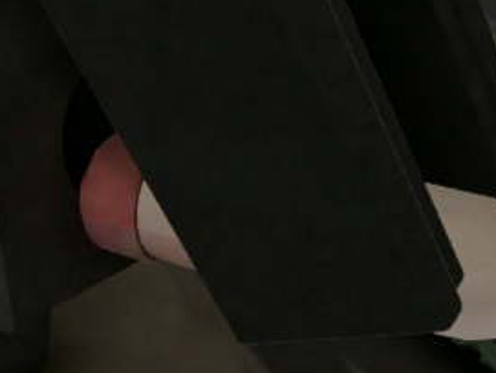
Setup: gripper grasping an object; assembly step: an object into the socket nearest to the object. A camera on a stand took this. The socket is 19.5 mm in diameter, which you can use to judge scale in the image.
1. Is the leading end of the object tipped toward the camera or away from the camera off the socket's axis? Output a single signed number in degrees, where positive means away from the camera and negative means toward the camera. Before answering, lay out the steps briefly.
If it were straight, the object would be seen about 49° from end-on
It's seen about 54° from end-on
Its tail end leans 54 - 49 = 5° away from the camera, so its leading end points toward the camera
=> -5

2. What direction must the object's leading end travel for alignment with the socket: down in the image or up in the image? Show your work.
Leading end at x=111, y=188, socket at x=118, y=136
Gap along the axis ≈ 0.7 mm
Pushed straight in, it lands at x=106, y=187
Its miss has a component of 52.6 px down in the image
Scale that way ≈ 8.12 px/mm
Offset = 52.6 / 8.12 = 6.5 mm
=> up

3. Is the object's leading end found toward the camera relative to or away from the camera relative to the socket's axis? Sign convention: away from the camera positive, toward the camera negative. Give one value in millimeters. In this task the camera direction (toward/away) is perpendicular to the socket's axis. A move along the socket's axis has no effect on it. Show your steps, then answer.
Leading end at x=111, y=188, socket at x=118, y=136
Gap along the axis ≈ 0.7 mm
Pushed straight in, it lands at x=106, y=187
Its miss has a component of 7.2 px toward the camera
Scale that way ≈ 5.38 px/mm
Offset = 7.2 / 5.38 = 1.3 mm
=> -1.3
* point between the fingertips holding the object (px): x=392, y=254
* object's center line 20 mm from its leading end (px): x=253, y=219
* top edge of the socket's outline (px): x=124, y=56
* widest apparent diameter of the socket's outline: 159 px
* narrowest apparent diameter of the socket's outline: 104 px
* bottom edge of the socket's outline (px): x=111, y=215
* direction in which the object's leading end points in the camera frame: [-0.82, -0.16, 0.55]
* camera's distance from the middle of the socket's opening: 12.2 cm
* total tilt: 7°
